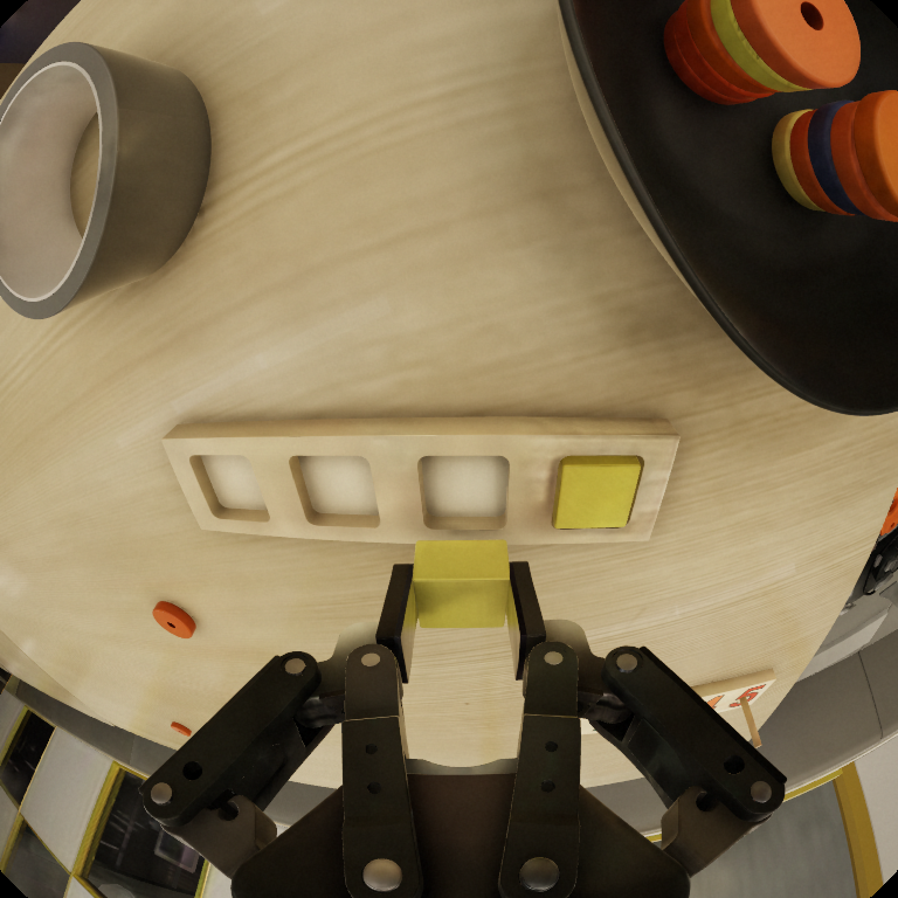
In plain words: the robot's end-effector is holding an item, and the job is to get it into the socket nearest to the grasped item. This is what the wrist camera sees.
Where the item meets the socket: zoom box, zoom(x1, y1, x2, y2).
zoom(340, 430, 560, 650)
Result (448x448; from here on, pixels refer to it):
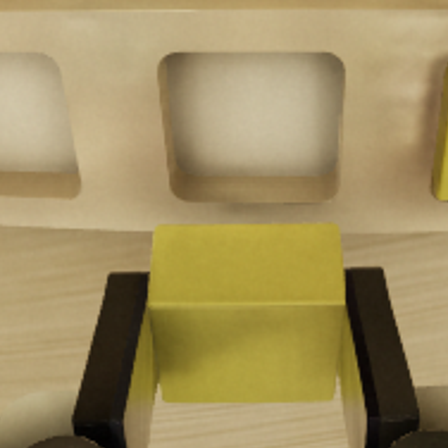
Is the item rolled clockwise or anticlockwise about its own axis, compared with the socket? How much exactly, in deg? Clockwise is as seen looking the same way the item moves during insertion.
1 deg clockwise
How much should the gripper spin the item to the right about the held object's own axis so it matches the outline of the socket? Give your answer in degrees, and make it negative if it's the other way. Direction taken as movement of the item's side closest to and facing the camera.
-1
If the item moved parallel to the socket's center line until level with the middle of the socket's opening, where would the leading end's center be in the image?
[253, 190]
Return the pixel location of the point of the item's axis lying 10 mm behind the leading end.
[247, 323]
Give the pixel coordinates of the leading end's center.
[247, 277]
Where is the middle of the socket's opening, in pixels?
[252, 133]
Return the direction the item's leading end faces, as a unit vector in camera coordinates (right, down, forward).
[0.01, -0.59, 0.81]
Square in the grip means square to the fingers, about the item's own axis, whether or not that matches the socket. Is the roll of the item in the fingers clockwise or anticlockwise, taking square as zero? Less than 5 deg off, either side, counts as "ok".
ok
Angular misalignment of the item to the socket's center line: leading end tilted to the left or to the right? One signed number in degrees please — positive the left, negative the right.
3
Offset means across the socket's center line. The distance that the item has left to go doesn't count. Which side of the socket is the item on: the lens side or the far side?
the far side
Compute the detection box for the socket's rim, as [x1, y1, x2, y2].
[154, 51, 345, 204]
